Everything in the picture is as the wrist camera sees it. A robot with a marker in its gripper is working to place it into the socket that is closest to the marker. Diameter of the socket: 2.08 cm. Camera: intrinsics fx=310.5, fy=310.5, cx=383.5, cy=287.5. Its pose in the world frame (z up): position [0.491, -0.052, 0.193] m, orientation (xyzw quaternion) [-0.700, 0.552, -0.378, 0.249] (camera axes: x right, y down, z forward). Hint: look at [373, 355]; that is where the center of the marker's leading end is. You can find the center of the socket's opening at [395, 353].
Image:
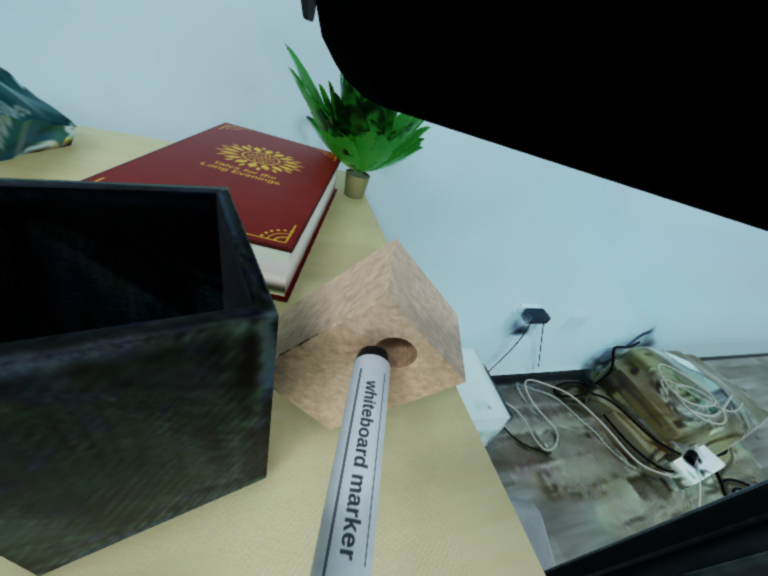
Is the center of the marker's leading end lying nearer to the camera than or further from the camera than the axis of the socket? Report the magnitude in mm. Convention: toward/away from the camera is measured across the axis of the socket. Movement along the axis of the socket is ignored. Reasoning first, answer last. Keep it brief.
Leading end at [373, 355], socket at [395, 353]
Gap along the axis ≈ 5.0 mm
Pushed straight in, it lands at [375, 347]
Its miss has a component of 3.2 px nearer to the camera
Scale that way ≈ 1.45 px/mm
Offset = 3.2 / 1.45 = 2.2 mm
Answer: Nearer, 2.2 mm
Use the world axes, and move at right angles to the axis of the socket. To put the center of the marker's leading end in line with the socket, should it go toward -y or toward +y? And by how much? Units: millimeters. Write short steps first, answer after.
Move to the right ≈ 9.8 mm, along [0.00, -0.99, 0.17]
Move further from the camera ≈ 2.2 mm, along [0.00, -0.17, -0.99]
y: 9.8 × -0.99 + 2.2 × -0.17 = -10.1 mm
Answer: -y, 10.1 mm
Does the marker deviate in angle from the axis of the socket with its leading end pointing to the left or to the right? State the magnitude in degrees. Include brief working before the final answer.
Leading end at [373, 355]
50 mm back along its center line: [356, 470]
If it were straight, that would be at [353, 469]
The difference has a component of 2.7 px to the right
At about 3.02 px/mm, that's 2.7 / 3.02 = 0.9 mm
Its rear end leans asin(0.9 / 50) = 1° that way, so its leading end points to the left
Answer: Left, 1 degree
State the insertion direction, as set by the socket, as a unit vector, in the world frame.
[1.00, 0.00, 0.00]
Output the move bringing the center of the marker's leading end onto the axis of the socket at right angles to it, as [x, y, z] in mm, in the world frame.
[0.0, -10.1, -0.6]
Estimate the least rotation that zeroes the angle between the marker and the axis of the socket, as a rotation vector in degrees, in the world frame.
[0, 0, -1]
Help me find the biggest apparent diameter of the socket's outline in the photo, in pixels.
44 px
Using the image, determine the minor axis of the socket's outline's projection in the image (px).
30 px
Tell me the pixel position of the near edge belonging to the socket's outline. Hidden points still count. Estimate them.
[397, 337]
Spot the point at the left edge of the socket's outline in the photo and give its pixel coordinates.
[373, 350]
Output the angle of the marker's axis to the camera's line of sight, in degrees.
49 degrees
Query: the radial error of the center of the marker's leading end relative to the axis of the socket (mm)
10.1 mm
